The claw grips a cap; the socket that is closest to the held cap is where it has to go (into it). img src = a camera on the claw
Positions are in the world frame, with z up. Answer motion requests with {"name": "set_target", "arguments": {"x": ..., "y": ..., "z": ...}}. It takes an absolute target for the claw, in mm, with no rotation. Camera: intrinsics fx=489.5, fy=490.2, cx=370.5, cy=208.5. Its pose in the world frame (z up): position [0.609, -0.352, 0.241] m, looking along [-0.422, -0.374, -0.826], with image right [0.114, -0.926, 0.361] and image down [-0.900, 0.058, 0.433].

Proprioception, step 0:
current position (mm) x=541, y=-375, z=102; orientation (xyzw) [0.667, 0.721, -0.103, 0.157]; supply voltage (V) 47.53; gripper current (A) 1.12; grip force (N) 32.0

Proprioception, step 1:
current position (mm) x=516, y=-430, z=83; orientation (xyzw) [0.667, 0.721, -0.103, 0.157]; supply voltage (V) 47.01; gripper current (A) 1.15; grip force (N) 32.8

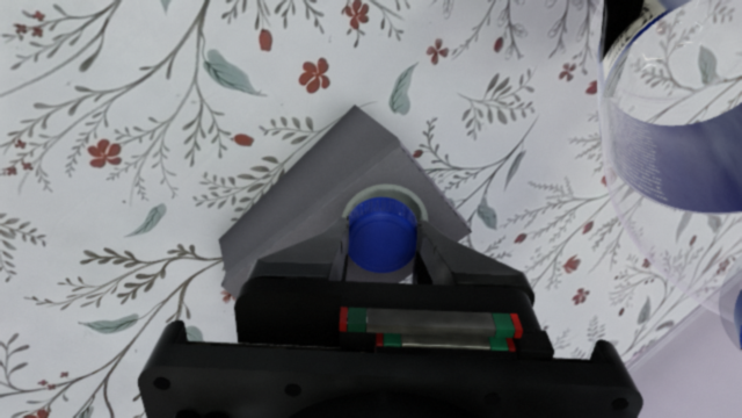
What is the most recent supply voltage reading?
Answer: 47.01 V
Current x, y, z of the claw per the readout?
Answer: x=516, y=-430, z=83
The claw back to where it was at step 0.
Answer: {"name": "set_target", "arguments": {"x": 541, "y": -375, "z": 102}}
